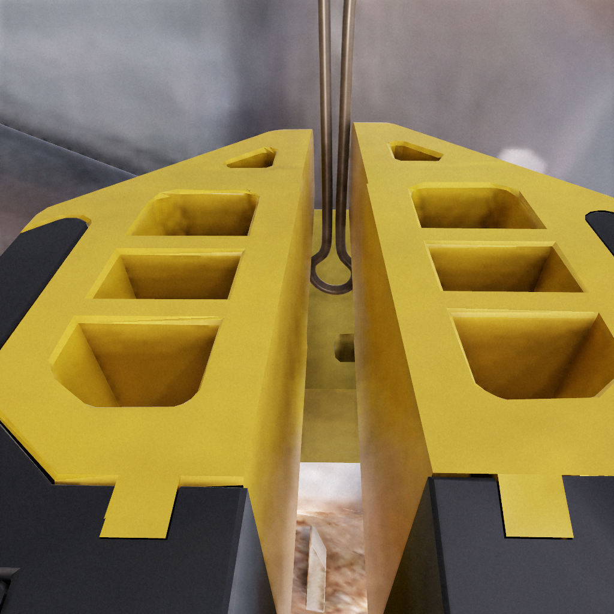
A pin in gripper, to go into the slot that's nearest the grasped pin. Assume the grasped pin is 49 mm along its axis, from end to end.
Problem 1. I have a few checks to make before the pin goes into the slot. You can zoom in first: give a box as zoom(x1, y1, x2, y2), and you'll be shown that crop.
zoom(190, 130, 480, 420)
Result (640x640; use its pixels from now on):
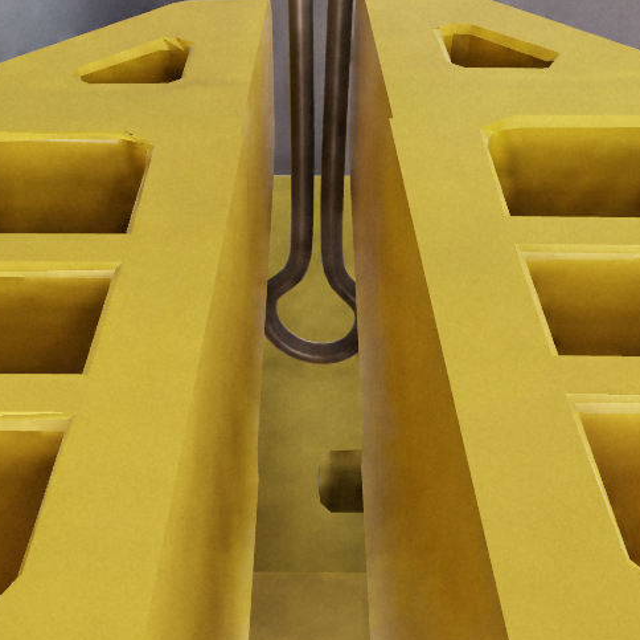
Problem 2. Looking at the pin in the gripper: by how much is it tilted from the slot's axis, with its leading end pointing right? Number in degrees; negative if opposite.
1.1
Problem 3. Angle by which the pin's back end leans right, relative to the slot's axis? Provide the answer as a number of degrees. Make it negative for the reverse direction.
-1.1
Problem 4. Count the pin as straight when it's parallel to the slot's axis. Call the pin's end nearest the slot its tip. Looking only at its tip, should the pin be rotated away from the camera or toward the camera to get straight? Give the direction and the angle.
Away from the camera, 18.0°
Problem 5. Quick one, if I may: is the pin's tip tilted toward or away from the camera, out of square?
Toward
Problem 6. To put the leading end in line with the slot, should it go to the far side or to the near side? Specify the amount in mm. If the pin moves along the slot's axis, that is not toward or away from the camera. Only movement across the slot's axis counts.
near side, 0.4 mm
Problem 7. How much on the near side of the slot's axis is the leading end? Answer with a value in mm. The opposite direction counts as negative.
-0.4
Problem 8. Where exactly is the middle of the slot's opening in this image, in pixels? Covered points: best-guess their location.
(397, 479)
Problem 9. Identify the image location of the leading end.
(314, 361)
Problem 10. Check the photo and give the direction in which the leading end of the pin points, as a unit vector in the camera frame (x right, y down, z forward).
[0.01, 0.76, 0.65]
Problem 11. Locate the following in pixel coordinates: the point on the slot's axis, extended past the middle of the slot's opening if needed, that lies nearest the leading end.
(408, 372)
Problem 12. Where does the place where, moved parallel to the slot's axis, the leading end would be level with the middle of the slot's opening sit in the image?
(313, 469)
